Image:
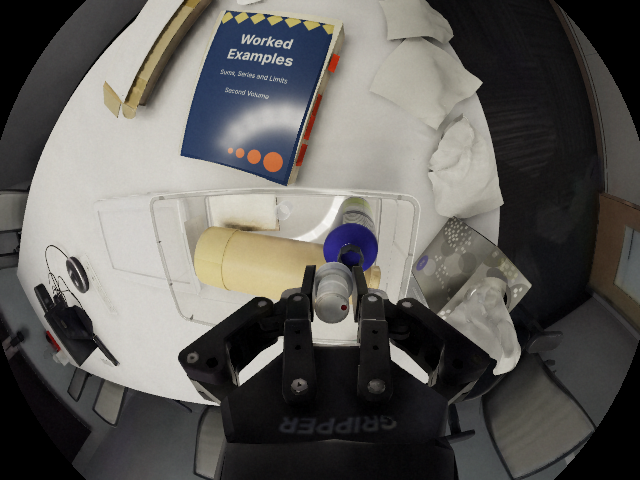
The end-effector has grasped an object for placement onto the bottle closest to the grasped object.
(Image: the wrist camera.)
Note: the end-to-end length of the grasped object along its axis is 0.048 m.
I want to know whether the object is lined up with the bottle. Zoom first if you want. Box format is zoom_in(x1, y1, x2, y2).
zoom_in(270, 220, 400, 350)
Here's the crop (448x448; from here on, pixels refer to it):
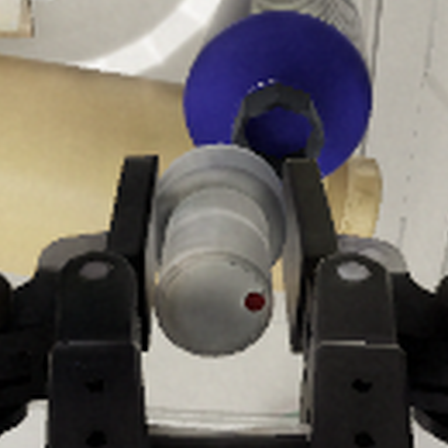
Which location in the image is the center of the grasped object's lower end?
[218, 207]
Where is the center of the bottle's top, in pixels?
[278, 144]
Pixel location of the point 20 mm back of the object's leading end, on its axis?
[220, 241]
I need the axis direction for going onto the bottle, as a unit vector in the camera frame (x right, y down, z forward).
[0.09, -0.36, 0.93]
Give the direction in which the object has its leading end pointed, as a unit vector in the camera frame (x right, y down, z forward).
[0.04, -0.16, 0.99]
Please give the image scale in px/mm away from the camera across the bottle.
3.7
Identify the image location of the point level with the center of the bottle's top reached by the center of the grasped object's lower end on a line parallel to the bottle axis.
[223, 144]
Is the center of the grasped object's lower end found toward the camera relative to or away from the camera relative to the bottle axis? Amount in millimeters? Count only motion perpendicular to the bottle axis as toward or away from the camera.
0.2 mm away
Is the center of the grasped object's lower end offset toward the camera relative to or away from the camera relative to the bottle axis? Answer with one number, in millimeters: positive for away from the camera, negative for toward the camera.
0.2
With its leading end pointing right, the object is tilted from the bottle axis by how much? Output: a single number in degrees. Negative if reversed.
-4
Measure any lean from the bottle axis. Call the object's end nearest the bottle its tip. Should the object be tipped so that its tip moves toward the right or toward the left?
Its tip should move toward the right.
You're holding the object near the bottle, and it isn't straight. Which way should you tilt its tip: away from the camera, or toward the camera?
toward
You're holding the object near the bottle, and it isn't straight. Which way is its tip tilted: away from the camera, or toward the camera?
away
